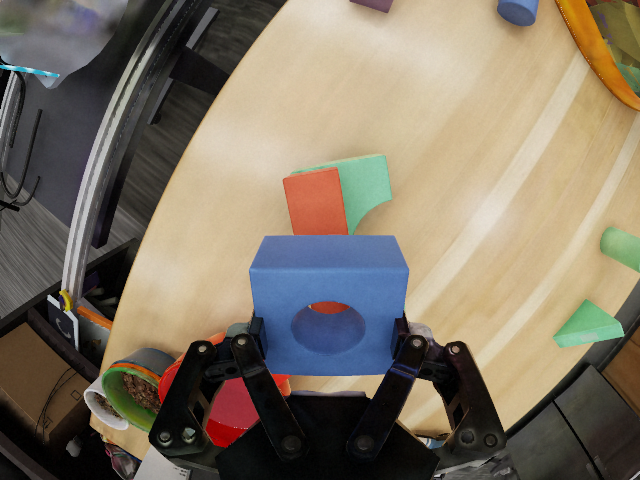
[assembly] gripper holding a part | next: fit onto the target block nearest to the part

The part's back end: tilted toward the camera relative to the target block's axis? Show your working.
If it were straight, the part would be seen about 26° from end-on
It's seen about 35° from end-on
Its back end leans 35 - 26 = 9° away from the camera, so its leading end points toward the camera
Answer: No

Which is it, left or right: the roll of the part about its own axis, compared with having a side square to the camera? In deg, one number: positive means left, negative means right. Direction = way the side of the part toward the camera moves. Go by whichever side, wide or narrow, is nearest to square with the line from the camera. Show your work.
Across its leading end, its midline runs from (269, 289) to (389, 289)
Square to the camera, that would run from (269, 288) to (389, 289)
So it's rolled about 1° left
Answer: 1

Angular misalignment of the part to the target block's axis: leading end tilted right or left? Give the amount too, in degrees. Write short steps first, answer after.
Leading end at (329, 289)
30 mm back along its center line: (329, 321)
If it were straight, that would be at (329, 314)
The difference has a component of 0.0 px left
At about 1.87 px/mm, that's 0.0 / 1.87 = 0.0 mm
Its back end leans asin(0.0 / 30) = 0° that way
Answer: 0°

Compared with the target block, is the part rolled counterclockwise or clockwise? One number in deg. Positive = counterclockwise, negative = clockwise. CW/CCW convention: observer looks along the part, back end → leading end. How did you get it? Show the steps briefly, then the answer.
Across its leading end, its midline runs from (269, 289) to (389, 289)
Matched to the target block, that would run from (271, 298) to (389, 279)
So it's rolled about 11° clockwise
Answer: -11

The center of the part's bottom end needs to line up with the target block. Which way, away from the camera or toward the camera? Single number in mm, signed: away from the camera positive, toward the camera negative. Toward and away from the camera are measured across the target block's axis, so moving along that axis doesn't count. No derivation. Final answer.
5.4

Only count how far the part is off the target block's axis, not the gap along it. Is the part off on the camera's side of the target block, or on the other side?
the camera's side
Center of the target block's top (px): (330, 279)
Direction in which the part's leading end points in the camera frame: [0.03, -0.43, 0.90]
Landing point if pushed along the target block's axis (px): (329, 272)
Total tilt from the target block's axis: 9°
